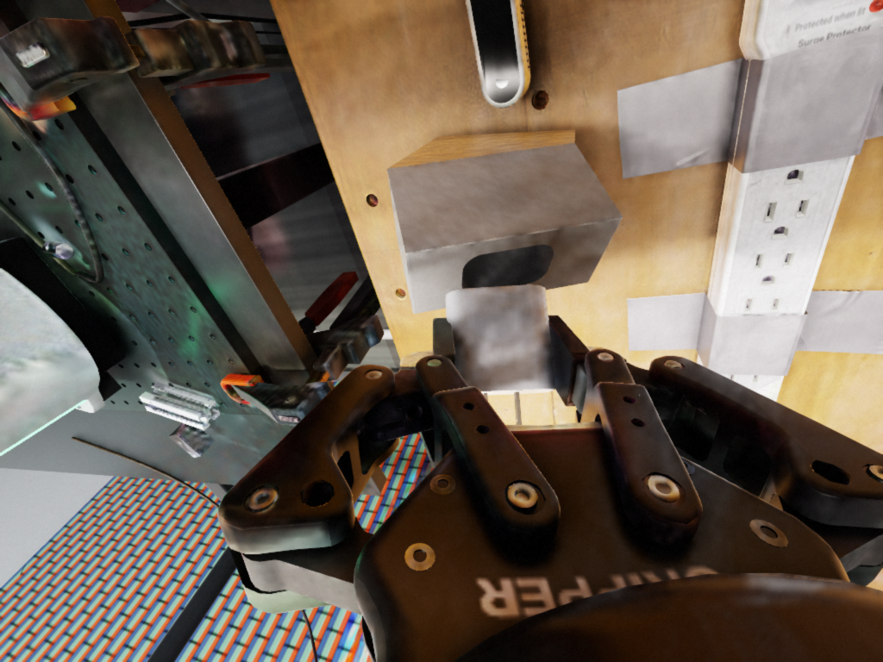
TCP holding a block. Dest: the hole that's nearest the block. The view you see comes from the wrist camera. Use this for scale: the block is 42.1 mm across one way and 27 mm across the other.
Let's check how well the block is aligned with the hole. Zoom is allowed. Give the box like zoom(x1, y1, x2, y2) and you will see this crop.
zoom(420, 230, 670, 480)
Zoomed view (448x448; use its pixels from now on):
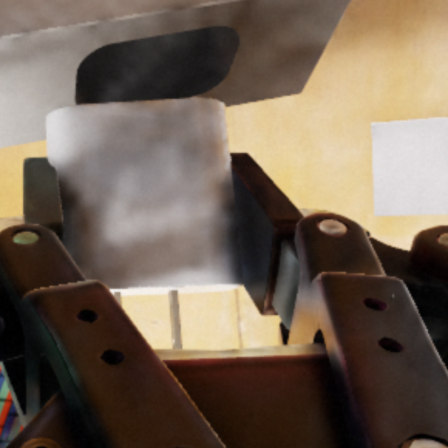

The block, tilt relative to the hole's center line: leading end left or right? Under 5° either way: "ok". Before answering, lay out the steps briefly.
Leading end at x=133, y=119
50 mm back along its center line: x=147, y=329
If it were straight, that would be at x=201, y=312
The difference has a component of 60.5 px left
At about 4.64 px/mm, that's 60.5 / 4.64 = 13.0 mm
Its back end leans asin(13.0 / 50) = 15° that way, so its leading end points right
Answer: Right

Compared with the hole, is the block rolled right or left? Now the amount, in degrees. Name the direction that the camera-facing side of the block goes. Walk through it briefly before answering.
Across its leading end, its midline runs from x=47, y=124 to x=221, y=114
Matched to the hole, that would run from x=46, y=121 to x=218, y=117
So it's rolled about 6° left
Answer: Left, 6°

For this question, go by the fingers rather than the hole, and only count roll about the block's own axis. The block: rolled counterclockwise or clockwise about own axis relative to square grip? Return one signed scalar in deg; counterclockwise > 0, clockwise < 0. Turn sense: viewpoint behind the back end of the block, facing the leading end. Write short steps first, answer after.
Across its leading end, its midline runs from x=47, y=124 to x=221, y=114
Square in the fingers, that would run from x=46, y=121 to x=218, y=117
So it's rolled about 6° counterclockwise
Answer: 6

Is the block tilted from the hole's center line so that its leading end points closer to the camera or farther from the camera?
Closer

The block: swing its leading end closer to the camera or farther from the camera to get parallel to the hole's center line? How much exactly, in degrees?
Farther, 14°

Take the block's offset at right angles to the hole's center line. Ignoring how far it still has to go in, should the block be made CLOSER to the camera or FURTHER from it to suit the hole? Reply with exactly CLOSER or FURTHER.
FURTHER

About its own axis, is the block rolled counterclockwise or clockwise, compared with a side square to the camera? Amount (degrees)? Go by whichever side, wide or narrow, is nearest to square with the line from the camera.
Clockwise, 4°

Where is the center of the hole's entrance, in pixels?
x=155, y=71

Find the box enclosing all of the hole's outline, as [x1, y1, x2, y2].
[75, 26, 239, 112]

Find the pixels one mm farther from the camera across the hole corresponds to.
2.2

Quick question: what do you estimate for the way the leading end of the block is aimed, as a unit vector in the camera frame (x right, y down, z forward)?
[-0.03, -0.97, 0.22]

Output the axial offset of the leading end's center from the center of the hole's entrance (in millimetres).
15.7 mm

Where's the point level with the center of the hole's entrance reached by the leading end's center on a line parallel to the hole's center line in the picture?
x=115, y=70
